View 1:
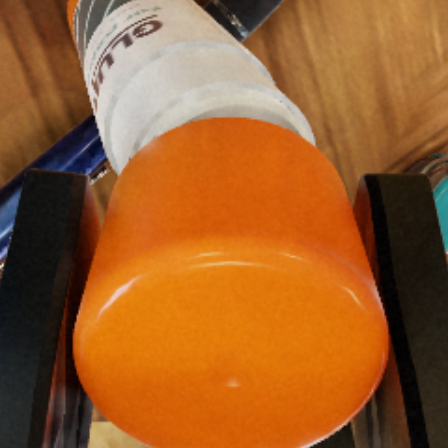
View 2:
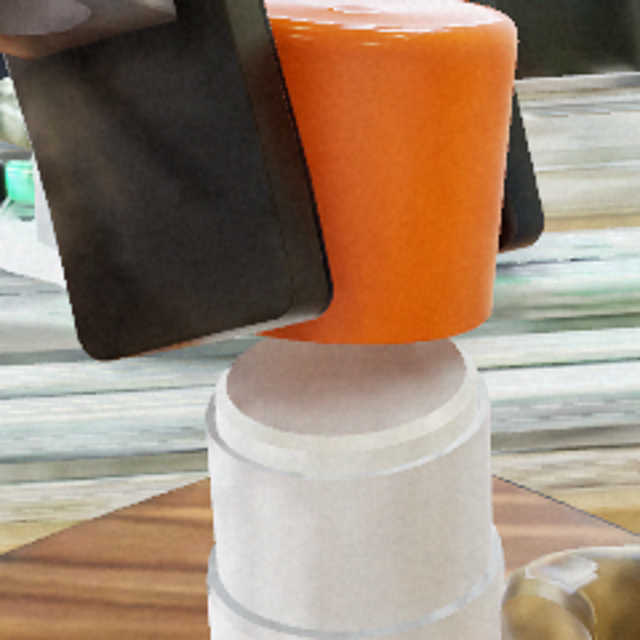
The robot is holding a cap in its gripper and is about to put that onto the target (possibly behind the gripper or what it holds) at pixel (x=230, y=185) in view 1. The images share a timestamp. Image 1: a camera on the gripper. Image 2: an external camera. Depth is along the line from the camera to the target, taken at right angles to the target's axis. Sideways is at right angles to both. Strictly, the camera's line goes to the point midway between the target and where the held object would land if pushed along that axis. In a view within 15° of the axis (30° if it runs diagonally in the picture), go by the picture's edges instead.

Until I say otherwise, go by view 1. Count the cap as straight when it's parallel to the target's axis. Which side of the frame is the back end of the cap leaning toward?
Left
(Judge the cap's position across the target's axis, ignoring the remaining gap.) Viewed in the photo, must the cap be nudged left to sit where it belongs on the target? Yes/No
No
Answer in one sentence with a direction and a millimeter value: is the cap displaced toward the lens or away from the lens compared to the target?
It is displaced 1 mm away from the lens.
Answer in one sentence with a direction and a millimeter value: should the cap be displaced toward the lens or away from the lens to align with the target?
It should be displaced 1 mm toward the lens.
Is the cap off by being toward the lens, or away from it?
Away from the lens, 1 mm.
